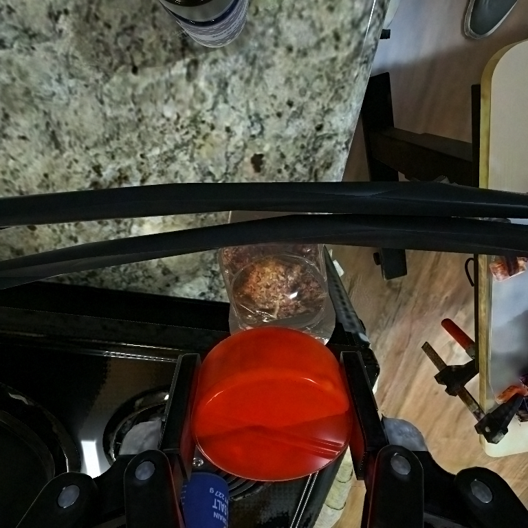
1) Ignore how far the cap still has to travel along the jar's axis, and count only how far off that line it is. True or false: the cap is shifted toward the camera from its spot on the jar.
False
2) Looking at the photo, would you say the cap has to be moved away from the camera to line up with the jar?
No
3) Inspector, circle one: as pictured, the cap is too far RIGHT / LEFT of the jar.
Left
